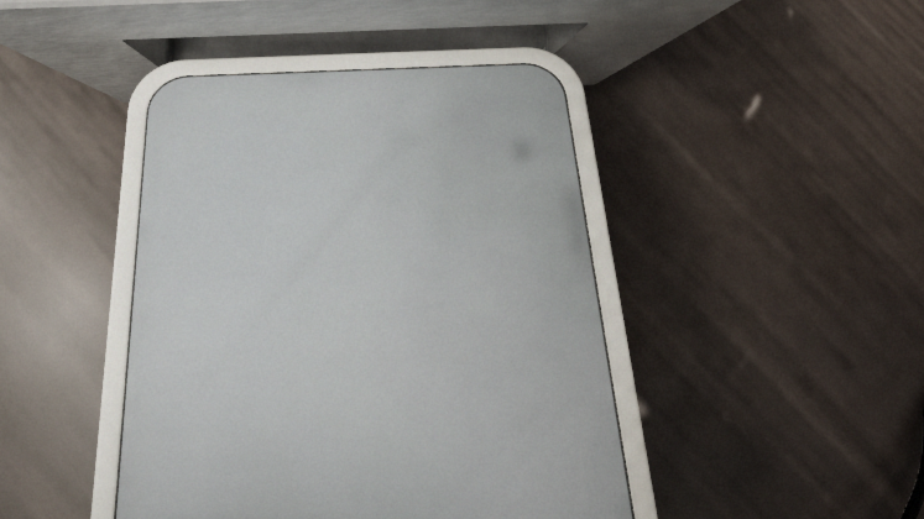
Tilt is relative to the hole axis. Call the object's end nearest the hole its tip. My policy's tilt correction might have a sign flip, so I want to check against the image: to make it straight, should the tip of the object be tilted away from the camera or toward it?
The tip should be tilted toward the camera.
